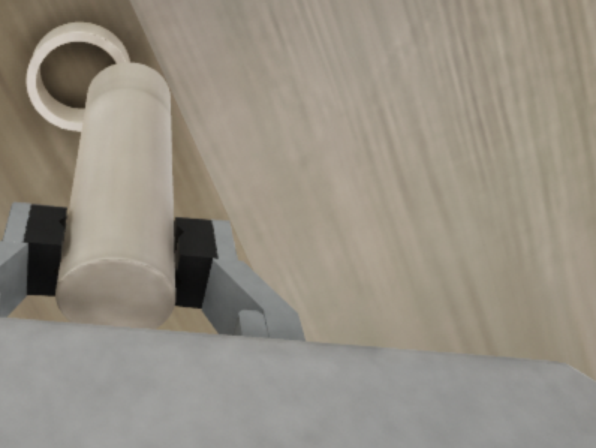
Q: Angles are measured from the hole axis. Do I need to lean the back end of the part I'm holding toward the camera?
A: Yes.

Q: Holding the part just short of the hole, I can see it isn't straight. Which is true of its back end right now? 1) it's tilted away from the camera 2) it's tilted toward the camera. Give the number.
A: 1

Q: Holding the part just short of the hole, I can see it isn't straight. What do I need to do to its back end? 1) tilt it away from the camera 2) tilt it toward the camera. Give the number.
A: 2

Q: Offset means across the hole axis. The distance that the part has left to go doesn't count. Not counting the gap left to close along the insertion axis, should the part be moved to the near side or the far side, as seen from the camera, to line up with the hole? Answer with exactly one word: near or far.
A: far

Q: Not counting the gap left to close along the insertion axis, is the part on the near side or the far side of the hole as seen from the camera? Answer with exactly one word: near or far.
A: near

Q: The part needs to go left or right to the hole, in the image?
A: Left

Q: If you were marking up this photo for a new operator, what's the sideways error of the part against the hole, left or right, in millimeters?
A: Right, 18.7 mm

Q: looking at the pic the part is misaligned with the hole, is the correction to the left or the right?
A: to the left
